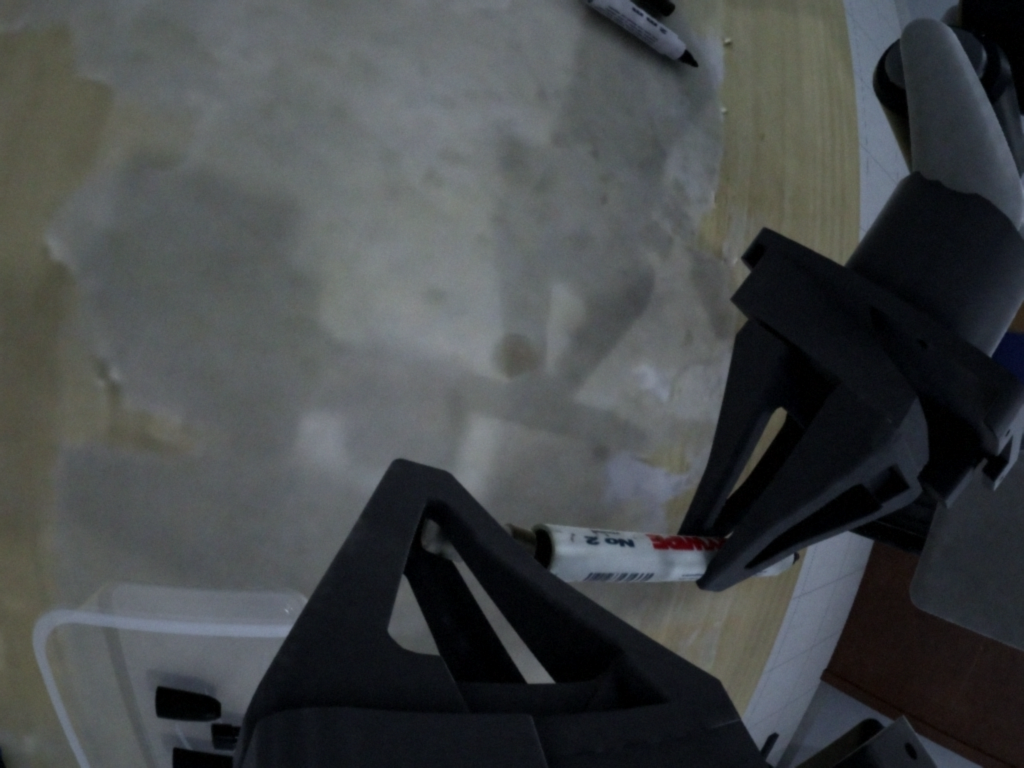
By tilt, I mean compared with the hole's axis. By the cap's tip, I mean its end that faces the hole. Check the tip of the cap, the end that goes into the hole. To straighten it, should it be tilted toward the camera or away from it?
Away from it

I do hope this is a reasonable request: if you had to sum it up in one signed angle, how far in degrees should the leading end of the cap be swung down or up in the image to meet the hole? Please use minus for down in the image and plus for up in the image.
+11°

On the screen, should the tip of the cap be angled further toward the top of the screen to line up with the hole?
Yes
